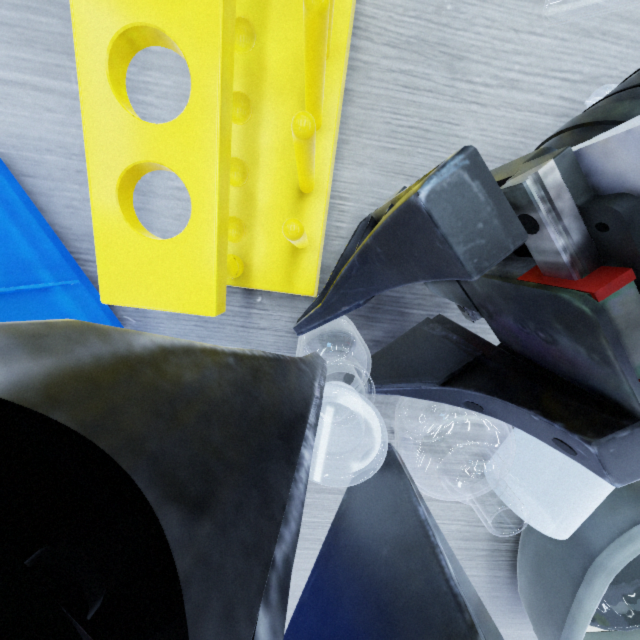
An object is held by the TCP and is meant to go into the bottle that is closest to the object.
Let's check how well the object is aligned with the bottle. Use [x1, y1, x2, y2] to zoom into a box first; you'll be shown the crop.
[270, 350, 400, 480]
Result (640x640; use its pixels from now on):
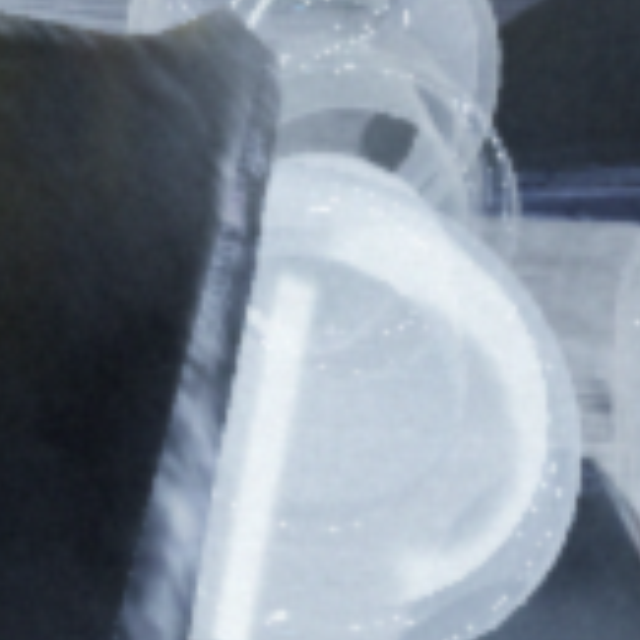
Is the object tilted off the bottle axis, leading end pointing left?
No
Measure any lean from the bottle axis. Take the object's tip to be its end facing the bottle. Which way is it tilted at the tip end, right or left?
right
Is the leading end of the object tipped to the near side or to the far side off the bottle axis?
Far side
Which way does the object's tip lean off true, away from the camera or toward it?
Away
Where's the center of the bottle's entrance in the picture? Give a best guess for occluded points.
(345, 227)
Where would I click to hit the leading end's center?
(329, 267)
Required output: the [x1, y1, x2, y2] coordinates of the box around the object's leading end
[208, 152, 454, 378]
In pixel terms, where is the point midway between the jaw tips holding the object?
(281, 368)
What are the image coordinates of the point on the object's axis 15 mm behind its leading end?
(305, 376)
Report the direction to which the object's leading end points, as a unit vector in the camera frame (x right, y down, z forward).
[0.19, -0.20, 0.96]
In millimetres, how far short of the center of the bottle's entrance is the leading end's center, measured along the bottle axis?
6.4 mm
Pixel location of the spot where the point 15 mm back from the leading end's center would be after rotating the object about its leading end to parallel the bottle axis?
(351, 389)
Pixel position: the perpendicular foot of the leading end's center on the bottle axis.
(354, 269)
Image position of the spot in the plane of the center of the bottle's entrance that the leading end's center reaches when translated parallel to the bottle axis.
(322, 225)
